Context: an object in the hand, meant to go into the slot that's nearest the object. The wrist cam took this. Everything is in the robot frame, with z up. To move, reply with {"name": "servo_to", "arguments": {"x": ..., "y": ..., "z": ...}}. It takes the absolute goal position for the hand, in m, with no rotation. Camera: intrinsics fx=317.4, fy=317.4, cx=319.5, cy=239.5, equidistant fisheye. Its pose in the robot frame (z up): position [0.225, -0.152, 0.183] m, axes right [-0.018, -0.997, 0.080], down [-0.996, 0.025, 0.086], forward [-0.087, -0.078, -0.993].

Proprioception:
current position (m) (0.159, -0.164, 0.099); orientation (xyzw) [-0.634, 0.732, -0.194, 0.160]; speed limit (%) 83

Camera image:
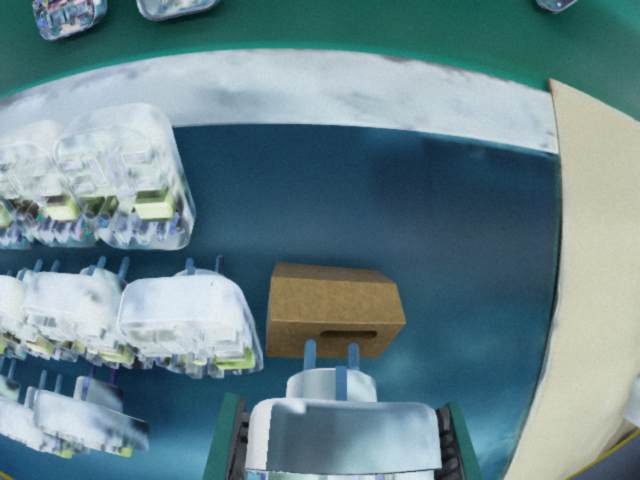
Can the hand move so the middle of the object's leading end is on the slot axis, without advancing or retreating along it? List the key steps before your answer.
Now at (0.159, -0.164, 0.099)
Move by (-0.002, -0.008, -0.001)
x: 0.159 - 0.002 = 0.157
y: -0.164 - 0.008 = -0.172
z: 0.099 - 0.001 = 0.098
Answer: {"name": "servo_to", "arguments": {"x": 0.157, "y": -0.172, "z": 0.098}}
